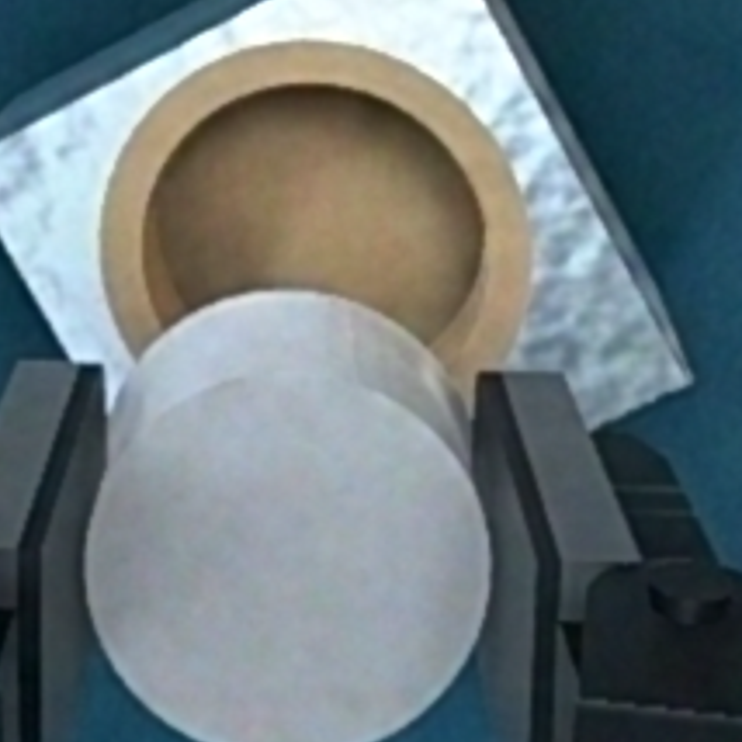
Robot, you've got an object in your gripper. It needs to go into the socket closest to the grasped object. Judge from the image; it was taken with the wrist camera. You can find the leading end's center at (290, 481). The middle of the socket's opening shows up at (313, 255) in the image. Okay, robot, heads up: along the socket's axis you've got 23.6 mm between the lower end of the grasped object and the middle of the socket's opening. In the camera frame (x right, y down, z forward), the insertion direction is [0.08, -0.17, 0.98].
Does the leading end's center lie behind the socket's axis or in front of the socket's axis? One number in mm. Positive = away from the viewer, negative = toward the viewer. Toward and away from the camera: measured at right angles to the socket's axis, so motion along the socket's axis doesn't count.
12
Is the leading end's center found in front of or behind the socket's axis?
behind
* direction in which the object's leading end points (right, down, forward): [0.02, -0.11, 0.99]
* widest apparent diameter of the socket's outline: 352 px
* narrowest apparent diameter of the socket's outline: 335 px
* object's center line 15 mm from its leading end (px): (287, 550)
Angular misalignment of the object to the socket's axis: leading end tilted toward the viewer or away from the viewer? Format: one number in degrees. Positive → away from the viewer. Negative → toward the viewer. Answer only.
4
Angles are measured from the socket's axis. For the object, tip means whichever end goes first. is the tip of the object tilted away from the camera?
yes
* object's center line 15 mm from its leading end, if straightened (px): (277, 562)
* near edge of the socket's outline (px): (343, 84)
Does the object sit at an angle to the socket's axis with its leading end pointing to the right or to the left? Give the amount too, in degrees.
left, 2°
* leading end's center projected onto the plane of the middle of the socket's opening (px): (307, 379)
